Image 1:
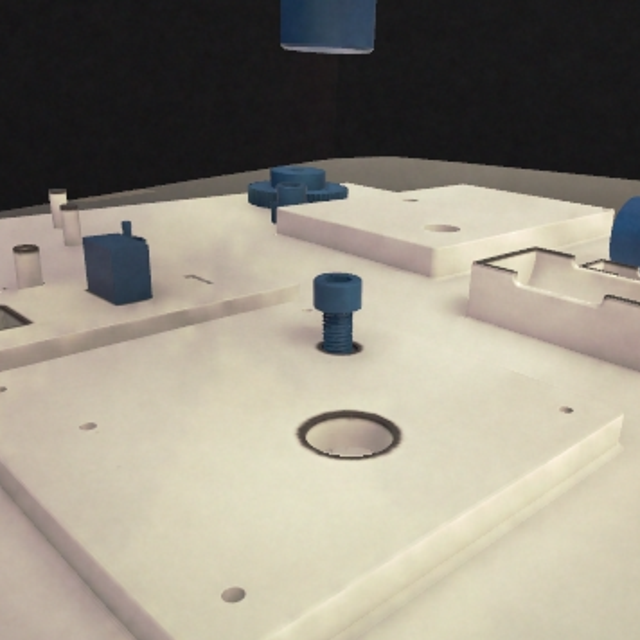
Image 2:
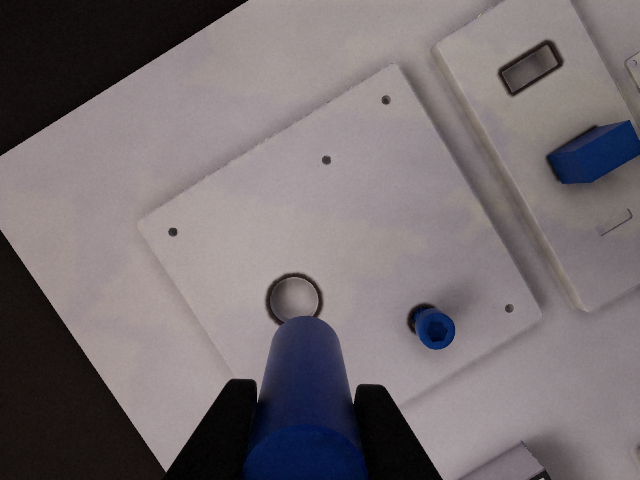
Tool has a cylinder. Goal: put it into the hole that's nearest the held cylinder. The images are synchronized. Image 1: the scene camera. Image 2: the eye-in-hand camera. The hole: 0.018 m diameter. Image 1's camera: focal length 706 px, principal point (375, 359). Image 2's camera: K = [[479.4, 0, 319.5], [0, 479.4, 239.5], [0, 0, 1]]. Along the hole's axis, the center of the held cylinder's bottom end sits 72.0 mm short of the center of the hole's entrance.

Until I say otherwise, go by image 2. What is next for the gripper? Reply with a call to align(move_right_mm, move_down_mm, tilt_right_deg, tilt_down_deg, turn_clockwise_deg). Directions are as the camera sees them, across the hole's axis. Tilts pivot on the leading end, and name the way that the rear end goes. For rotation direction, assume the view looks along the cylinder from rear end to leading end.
align(-4.4, 4.8, 0, -1, 0)
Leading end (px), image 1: (327, 51)
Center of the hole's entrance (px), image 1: (349, 433)
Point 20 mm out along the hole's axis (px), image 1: (352, 342)
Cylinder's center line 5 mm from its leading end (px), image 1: (328, 19)
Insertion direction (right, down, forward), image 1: [-0.04, 0.93, 0.38]
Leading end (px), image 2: (305, 350)
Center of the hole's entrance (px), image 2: (294, 301)
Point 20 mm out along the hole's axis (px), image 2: (292, 314)
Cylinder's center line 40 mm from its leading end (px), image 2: (306, 447)
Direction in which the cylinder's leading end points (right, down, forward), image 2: [-0.03, -0.11, 0.99]
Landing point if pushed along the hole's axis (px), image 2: (306, 288)
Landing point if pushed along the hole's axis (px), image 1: (323, 425)
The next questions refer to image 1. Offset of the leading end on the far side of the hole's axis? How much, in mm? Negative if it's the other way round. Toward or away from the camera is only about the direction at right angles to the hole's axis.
3.4
